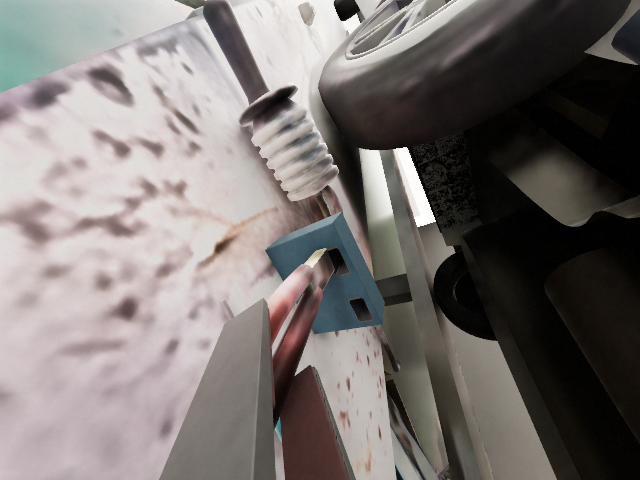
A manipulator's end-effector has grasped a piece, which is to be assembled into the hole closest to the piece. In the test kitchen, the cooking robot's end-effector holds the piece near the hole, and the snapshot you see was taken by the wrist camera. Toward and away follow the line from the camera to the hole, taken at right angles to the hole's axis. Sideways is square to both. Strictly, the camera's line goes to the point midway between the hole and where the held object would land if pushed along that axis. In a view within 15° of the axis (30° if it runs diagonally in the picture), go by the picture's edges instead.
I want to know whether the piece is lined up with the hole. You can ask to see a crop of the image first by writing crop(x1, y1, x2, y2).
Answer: crop(240, 180, 370, 310)
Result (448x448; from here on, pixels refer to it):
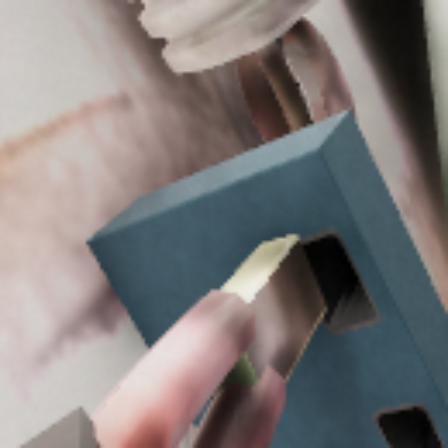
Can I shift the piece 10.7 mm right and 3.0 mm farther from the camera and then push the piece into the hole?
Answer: Not yet. Swing the piece's rear end 2° left and 3° farther from the camera, pivoting on its leading end. Twist it 4° counterclockwise, as seen from its rear end. Then make that move, and guide it straight in.
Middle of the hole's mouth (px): (332, 283)
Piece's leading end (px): (292, 271)
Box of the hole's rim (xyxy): [287, 232, 378, 330]
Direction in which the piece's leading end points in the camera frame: [0.26, -0.37, 0.89]
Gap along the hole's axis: 9.2 mm
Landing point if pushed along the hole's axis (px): (302, 255)
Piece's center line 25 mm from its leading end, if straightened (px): (261, 322)
